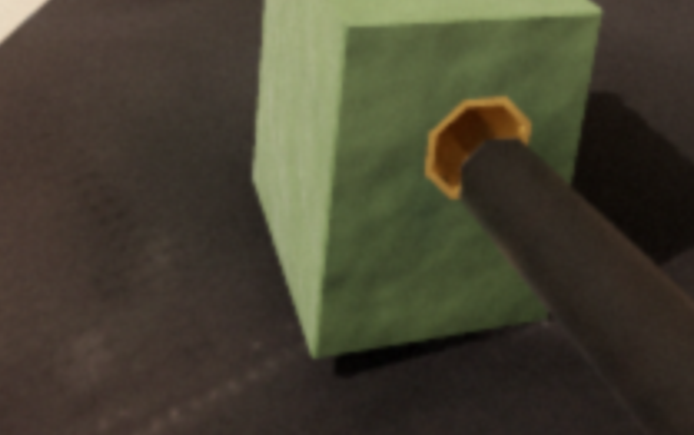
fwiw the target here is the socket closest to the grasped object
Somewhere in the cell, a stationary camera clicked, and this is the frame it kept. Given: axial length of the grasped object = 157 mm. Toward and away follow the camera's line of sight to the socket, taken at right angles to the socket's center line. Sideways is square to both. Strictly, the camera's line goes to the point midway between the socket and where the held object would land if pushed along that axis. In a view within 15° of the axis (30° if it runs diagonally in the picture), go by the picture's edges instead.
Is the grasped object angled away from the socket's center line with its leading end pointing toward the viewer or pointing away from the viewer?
away

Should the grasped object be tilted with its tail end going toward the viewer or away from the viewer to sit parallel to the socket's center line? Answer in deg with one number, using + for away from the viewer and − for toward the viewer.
+8

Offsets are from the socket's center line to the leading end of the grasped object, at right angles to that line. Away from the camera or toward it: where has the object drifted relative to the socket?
Away from it

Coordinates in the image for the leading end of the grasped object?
(495, 174)

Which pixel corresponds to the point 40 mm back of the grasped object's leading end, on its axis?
(632, 322)

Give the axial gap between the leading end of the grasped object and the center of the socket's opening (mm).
3.4 mm

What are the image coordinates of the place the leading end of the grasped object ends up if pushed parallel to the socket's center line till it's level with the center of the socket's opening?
(486, 163)
